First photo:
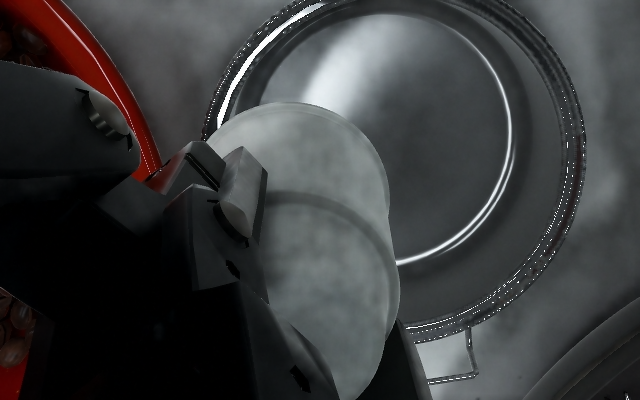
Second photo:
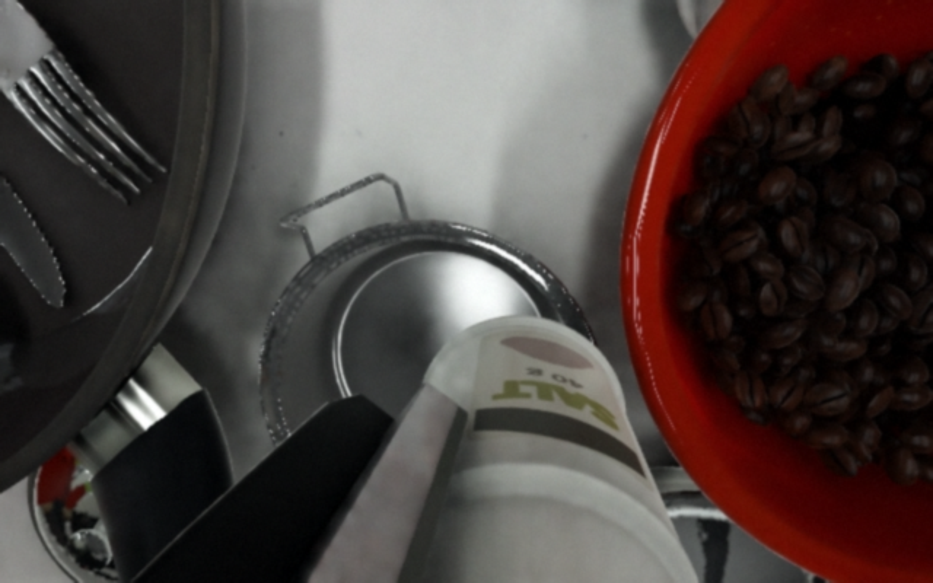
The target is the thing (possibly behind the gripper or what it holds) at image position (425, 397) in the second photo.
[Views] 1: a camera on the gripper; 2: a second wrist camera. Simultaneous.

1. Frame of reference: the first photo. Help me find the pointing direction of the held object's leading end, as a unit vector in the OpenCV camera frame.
[-0.04, -0.32, 0.95]
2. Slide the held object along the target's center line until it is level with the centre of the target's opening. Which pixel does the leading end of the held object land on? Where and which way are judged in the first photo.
(290, 175)
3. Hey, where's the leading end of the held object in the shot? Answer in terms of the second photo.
(518, 412)
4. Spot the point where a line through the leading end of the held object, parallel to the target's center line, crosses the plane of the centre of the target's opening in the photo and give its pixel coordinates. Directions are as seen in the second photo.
(516, 378)
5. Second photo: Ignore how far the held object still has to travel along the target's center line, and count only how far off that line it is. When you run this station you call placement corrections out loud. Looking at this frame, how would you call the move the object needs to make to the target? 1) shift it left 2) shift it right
1
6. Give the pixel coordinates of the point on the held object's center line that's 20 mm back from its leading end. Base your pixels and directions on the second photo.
(520, 462)
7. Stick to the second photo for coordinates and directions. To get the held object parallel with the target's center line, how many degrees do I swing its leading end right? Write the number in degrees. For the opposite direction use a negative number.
-1
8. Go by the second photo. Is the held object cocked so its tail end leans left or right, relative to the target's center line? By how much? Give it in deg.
1 deg left
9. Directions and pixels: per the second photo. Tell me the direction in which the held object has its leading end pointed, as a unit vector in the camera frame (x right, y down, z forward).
[0.11, -0.17, 0.98]
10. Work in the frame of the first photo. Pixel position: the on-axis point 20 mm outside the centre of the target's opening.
(403, 198)
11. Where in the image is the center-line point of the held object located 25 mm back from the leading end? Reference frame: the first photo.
(288, 240)
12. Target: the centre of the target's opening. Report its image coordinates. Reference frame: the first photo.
(393, 174)
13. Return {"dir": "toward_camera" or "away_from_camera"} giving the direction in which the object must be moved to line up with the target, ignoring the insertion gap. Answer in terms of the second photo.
{"dir": "away_from_camera"}
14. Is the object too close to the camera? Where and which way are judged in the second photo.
Yes.
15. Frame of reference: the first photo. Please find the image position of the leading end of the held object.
(288, 200)
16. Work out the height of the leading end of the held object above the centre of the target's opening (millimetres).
20.3
